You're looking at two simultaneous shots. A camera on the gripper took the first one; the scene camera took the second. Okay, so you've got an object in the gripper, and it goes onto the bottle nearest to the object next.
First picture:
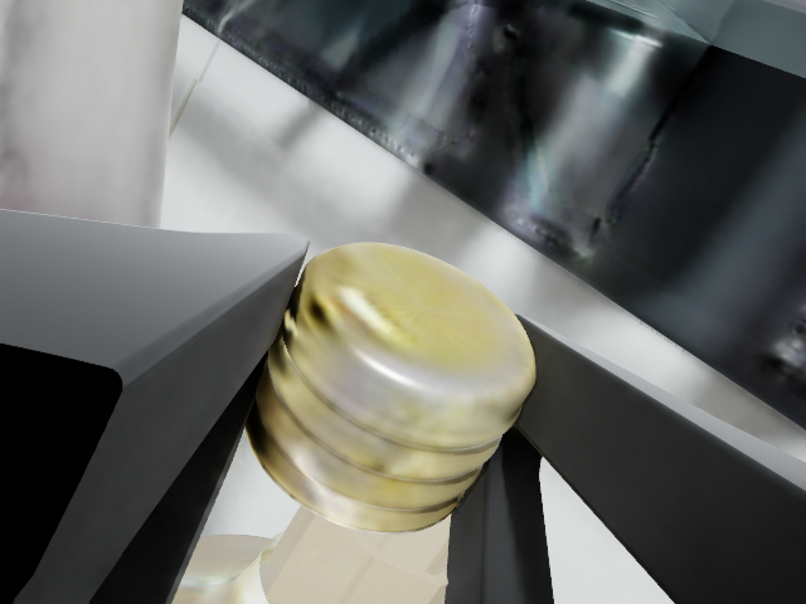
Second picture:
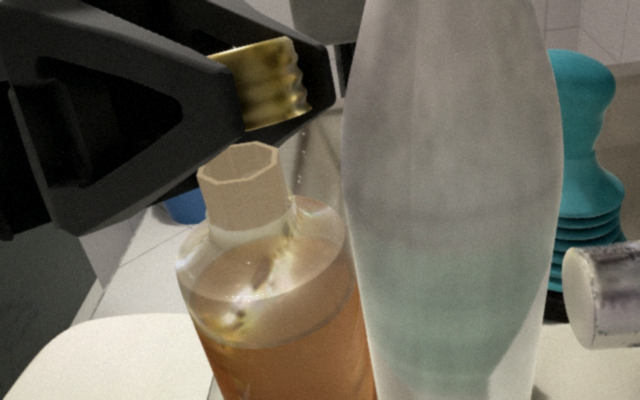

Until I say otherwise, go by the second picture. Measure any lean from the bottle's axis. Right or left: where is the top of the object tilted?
left
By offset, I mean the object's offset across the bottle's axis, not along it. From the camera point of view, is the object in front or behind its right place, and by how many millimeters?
Behind, 5 mm
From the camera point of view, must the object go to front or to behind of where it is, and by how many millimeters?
To front, 5 mm
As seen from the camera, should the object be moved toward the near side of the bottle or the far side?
near
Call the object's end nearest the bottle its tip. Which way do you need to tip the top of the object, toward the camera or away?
toward
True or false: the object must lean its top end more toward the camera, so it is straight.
True
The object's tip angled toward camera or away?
toward
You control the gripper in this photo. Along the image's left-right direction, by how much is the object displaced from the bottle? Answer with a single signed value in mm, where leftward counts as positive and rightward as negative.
-8 mm
